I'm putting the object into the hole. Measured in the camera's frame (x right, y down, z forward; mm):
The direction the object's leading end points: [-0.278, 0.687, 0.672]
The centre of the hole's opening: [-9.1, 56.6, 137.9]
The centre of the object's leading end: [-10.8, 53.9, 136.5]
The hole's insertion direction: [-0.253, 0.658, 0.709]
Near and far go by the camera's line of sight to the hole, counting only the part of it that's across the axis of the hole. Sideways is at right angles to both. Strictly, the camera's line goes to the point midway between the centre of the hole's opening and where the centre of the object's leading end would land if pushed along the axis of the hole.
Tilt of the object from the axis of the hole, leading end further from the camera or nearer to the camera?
Nearer

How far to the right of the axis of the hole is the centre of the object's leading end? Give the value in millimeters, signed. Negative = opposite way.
-2.6

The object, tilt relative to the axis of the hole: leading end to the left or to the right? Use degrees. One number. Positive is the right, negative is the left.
0
